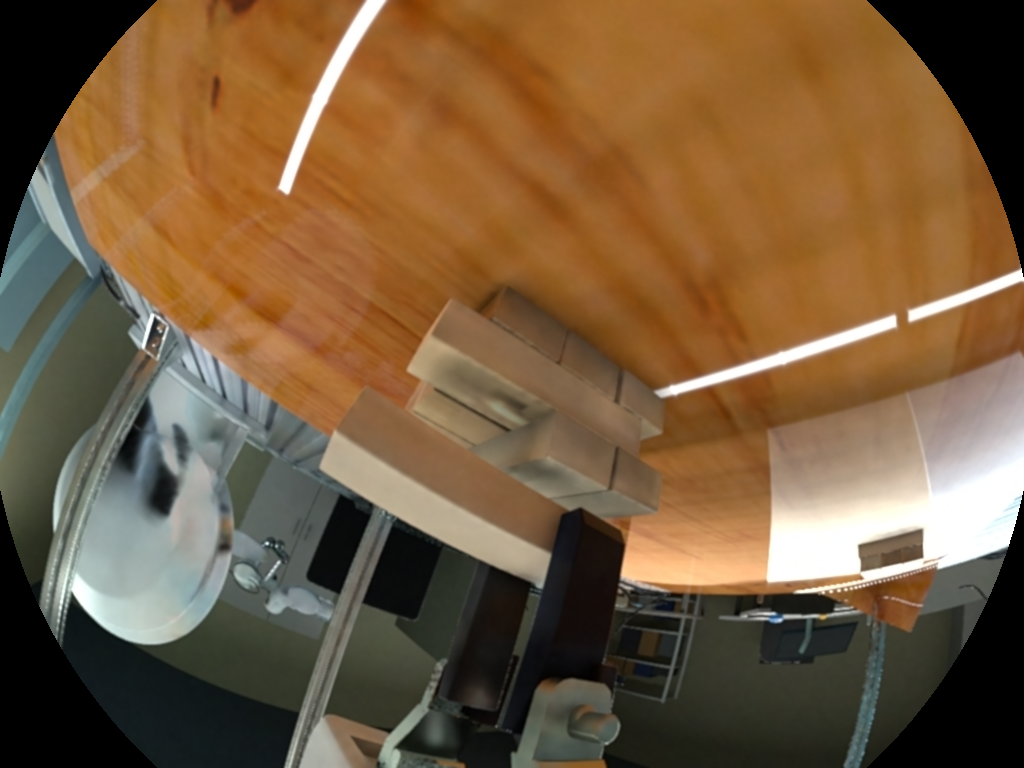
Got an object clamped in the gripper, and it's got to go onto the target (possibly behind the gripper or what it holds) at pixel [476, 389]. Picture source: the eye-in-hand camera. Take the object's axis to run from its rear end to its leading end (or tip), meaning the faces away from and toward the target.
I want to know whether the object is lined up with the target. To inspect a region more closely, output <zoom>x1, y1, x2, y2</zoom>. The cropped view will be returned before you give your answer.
<zoom>270, 250, 650, 630</zoom>
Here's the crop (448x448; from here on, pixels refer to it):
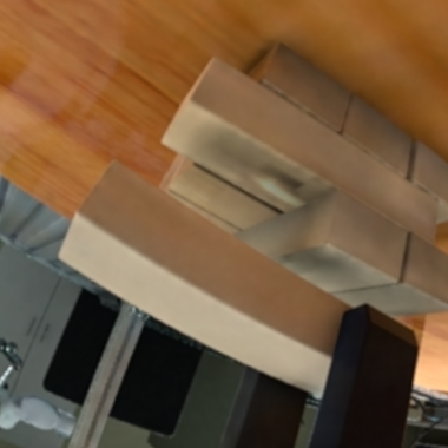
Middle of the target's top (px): [243, 164]
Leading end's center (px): [242, 276]
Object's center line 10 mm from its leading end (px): [229, 313]
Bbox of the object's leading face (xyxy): [88, 156, 395, 349]
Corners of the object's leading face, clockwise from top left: [115, 156], [395, 328], [331, 349], [88, 209]
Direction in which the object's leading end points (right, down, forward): [0.22, -0.65, 0.73]
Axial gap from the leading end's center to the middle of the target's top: 25 mm
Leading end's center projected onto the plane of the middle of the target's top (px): [274, 185]
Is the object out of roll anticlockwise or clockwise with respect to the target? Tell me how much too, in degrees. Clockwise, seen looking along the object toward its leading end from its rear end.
1 deg clockwise
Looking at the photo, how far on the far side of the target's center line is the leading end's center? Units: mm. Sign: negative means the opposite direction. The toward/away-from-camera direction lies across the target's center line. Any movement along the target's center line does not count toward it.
4
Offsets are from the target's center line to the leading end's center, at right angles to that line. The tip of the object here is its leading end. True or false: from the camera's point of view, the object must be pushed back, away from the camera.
False
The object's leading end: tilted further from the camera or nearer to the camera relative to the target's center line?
Further
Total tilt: 15 deg
